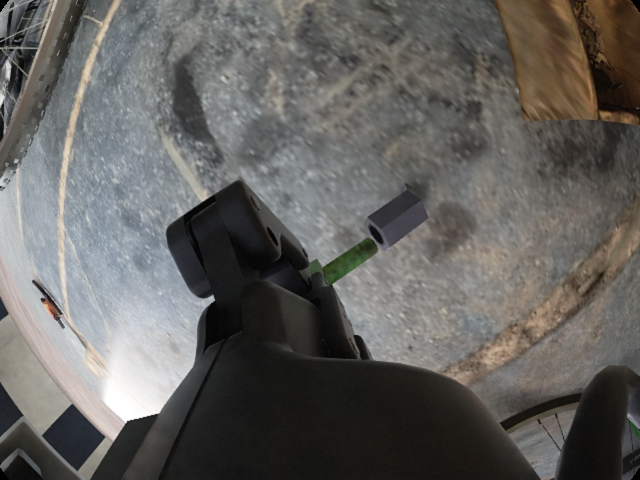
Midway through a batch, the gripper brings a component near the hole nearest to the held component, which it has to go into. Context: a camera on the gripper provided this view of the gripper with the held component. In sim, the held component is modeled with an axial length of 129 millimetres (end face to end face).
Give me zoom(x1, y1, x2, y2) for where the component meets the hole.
zoom(320, 210, 430, 320)
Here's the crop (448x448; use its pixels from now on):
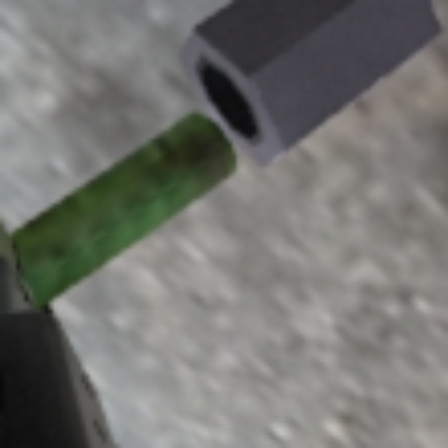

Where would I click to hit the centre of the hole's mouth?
(228, 101)

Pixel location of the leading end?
(216, 140)

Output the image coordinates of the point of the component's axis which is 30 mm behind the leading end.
(69, 241)

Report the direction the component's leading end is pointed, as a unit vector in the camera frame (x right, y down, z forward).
[0.82, -0.52, 0.24]

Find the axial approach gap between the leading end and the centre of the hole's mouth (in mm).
5.6 mm

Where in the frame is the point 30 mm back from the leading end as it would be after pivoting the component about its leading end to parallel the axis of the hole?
(68, 245)

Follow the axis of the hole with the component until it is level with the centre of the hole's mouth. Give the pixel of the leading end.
(242, 122)

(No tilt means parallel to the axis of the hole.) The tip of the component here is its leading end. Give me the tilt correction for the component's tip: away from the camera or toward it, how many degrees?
Toward the camera, 6°

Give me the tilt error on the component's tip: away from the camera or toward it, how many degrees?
Away from the camera, 6°

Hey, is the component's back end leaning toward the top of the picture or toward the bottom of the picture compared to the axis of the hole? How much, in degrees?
up, 1°
